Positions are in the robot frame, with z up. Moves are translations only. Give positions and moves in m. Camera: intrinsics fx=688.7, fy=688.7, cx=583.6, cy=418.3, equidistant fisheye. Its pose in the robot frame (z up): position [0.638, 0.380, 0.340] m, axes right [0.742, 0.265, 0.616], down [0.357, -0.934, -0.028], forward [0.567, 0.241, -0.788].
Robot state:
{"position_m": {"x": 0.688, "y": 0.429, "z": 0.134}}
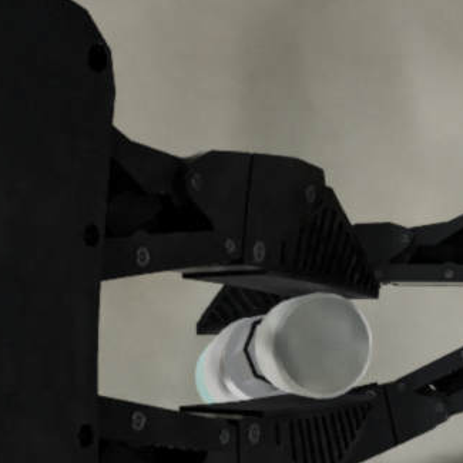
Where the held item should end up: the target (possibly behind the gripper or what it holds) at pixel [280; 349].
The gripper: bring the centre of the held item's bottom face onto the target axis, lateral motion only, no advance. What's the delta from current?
{"x": -0.005, "y": -0.002, "z": 0.000}
